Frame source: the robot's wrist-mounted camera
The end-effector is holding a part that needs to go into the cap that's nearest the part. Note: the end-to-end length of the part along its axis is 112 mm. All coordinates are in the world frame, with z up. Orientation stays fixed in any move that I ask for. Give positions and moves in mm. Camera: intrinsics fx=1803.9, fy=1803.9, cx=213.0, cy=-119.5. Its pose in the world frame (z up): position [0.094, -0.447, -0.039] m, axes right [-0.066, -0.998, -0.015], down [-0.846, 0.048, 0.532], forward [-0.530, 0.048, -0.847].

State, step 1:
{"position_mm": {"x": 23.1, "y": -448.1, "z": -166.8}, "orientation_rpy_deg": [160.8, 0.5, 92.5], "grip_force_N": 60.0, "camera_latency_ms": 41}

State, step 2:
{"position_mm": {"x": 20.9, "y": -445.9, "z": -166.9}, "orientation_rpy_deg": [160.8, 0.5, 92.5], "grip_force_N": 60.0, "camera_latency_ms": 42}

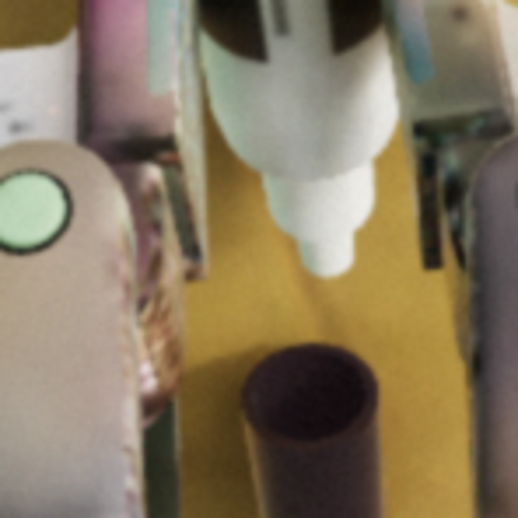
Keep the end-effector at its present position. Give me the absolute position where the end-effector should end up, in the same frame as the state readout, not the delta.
{"x": 20.9, "y": -445.9, "z": -166.9}

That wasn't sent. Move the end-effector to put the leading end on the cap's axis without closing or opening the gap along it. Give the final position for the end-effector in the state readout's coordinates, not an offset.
{"x": 20.8, "y": -442.6, "z": -168.9}

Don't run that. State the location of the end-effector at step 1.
{"x": 23.1, "y": -448.1, "z": -166.8}
